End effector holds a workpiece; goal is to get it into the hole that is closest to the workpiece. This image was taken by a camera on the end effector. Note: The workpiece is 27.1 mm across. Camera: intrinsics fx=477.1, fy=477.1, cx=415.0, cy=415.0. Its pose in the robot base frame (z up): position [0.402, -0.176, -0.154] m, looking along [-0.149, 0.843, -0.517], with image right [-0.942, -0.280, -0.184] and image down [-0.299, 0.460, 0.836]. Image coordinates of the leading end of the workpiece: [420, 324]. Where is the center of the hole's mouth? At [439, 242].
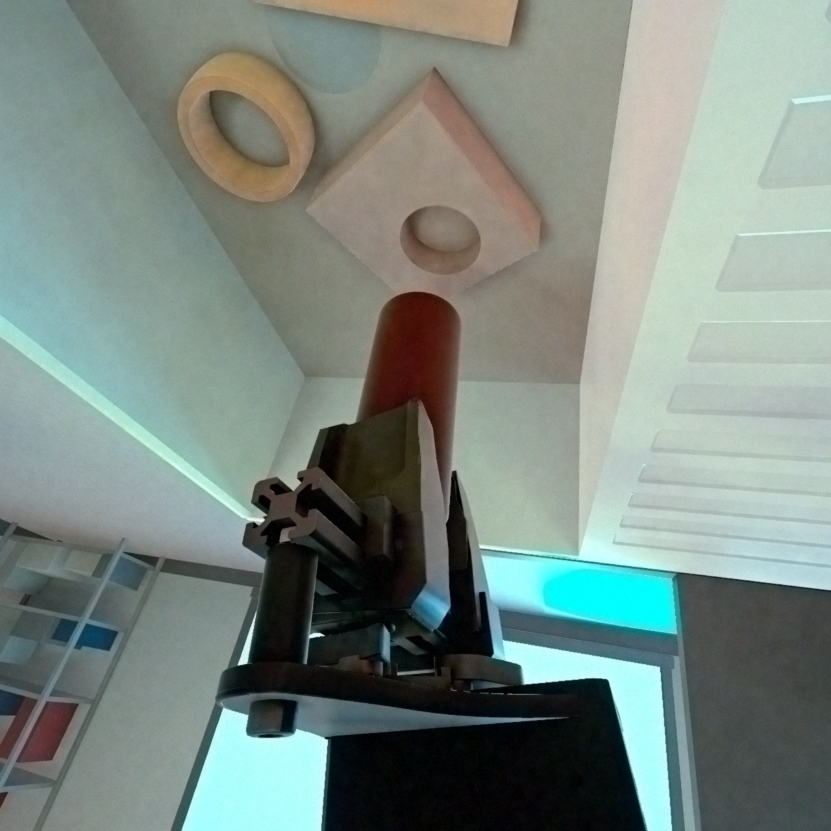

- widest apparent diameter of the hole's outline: 82 px
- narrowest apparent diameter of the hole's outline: 68 px
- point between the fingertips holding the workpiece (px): [406, 444]
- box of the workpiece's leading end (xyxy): [378, 290, 461, 353]
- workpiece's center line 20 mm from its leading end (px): [413, 369]
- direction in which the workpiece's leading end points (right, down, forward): [0.11, -0.80, 0.59]
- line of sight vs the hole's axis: 39°
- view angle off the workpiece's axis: 43°
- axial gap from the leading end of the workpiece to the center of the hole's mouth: 32.3 mm
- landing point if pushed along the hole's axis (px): [436, 258]
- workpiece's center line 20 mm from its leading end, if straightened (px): [408, 372]

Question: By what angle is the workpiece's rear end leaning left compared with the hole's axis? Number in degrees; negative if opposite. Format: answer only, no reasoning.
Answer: -4

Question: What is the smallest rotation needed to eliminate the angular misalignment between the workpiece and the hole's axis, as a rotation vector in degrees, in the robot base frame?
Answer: [-6, 3, 0]

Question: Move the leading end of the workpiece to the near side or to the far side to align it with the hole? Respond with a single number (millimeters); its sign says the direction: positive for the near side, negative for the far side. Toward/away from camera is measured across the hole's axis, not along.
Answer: +7.0

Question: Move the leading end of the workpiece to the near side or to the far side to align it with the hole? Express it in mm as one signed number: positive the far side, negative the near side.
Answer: -7.0

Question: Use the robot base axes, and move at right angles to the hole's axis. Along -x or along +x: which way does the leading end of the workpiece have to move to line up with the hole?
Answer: +x

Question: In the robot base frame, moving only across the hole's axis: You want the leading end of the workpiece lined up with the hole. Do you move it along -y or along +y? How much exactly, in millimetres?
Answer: 6.9 mm -y

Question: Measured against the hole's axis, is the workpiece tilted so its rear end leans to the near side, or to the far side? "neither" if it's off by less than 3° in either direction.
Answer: near side

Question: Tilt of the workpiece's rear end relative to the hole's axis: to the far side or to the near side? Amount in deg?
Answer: 6° to the near side

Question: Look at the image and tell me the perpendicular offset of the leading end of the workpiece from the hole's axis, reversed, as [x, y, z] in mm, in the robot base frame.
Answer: [0.9, -6.9, 0.0]
